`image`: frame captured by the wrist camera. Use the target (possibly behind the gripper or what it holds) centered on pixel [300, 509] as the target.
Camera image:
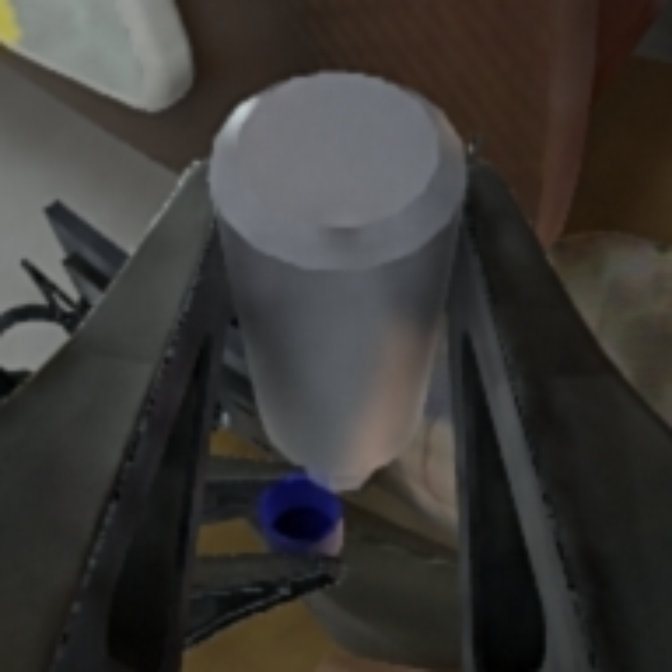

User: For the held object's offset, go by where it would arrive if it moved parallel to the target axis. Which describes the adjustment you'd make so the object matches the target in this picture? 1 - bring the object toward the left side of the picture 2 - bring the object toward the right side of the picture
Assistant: 1
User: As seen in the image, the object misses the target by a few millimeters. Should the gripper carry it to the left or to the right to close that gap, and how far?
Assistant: To the left, 8 mm
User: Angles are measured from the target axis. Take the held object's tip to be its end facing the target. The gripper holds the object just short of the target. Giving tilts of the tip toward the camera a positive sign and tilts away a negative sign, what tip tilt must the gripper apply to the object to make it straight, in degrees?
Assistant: +4.8°
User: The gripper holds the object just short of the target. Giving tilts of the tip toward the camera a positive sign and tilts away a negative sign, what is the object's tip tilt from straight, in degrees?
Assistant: -4.8°
